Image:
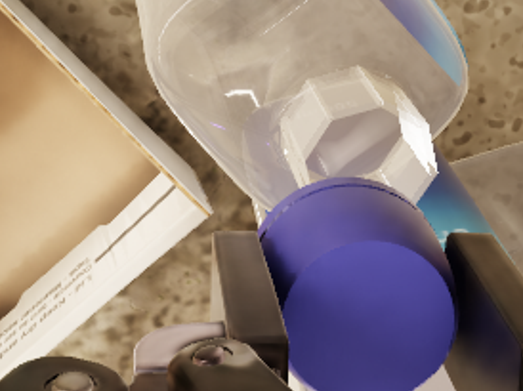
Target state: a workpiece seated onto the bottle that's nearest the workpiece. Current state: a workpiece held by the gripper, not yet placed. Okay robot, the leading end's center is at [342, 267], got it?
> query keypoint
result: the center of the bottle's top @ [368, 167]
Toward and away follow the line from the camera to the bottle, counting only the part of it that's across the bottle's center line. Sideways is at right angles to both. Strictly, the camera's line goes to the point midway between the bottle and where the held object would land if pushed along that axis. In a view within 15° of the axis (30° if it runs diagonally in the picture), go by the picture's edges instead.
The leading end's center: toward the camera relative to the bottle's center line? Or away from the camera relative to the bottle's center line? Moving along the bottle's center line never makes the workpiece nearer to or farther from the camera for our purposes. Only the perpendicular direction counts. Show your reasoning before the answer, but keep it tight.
Leading end at [342, 267], bottle at [368, 167]
Gap along the axis ≈ 20.0 mm
Pushed straight on, it lands at [317, 209]
Its miss has a component of 15.5 px away from the camera
Scale that way ≈ 4.87 px/mm
Offset = 15.5 / 4.87 = 3.2 mm
Answer: away
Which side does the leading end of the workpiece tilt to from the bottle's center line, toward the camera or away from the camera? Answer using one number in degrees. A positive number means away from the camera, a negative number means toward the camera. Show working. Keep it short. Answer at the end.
If it were straight, the workpiece would be seen about 34° from end-on
It's seen about 24° from end-on
Its back end leans 34 - 24 = 10° toward the camera, so its leading end points away from the camera
Answer: 10
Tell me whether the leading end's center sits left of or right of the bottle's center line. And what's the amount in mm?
left, 11.7 mm
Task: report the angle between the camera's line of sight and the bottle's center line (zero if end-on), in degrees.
30°
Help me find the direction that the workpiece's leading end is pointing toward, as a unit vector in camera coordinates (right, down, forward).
[-0.04, -0.16, 0.99]
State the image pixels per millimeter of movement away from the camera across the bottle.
4.9
